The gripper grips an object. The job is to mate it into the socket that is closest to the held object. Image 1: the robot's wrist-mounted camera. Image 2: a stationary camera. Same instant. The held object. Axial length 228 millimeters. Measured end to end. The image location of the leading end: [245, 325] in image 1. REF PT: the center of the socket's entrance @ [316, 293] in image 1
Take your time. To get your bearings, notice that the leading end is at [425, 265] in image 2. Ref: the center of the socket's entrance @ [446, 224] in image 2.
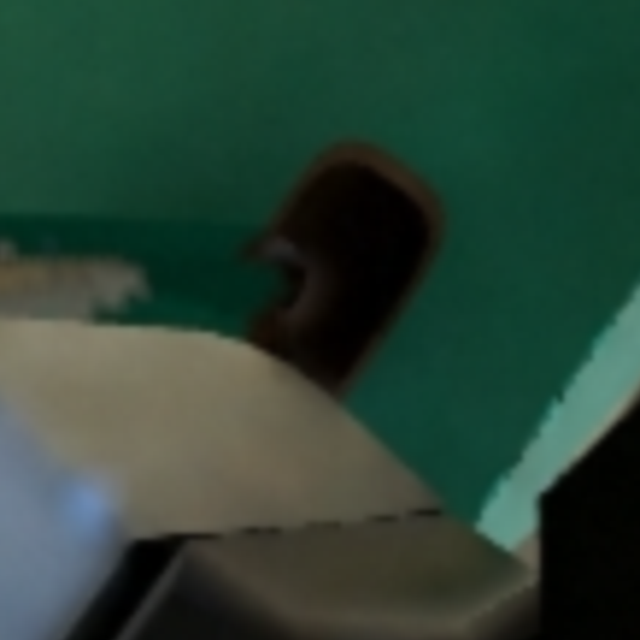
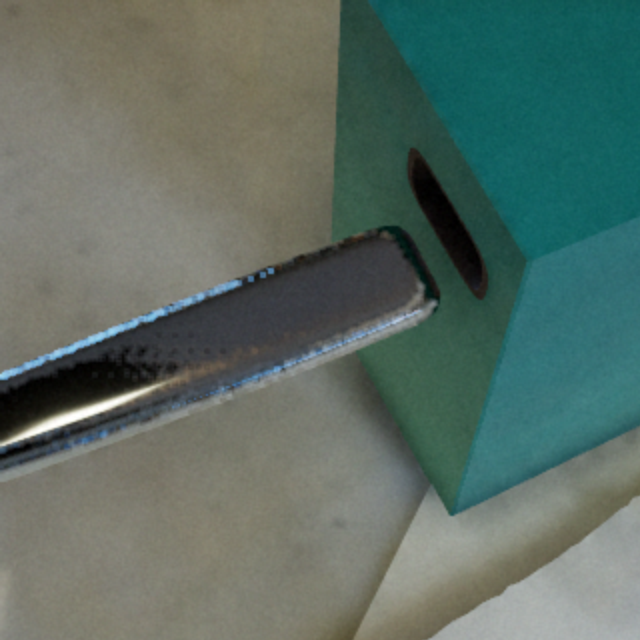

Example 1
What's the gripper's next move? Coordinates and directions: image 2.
Tilt the object's back end 5° toward the camera, pivoting on its leading end. Shift the object 4.0 mm up in the image. Then slide it straight in.
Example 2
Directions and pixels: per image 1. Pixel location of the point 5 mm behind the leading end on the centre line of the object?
[217, 326]
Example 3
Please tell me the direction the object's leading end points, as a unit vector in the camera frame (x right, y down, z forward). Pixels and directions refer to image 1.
[0.43, 0.18, 0.88]
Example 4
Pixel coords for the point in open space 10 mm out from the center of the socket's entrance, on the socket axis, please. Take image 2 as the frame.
[380, 250]
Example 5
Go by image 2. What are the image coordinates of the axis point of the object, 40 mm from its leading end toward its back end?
[136, 376]
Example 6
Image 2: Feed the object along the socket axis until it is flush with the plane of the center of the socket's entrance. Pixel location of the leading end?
[457, 252]
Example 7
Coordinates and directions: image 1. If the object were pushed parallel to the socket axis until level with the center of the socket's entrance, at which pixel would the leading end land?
[269, 318]
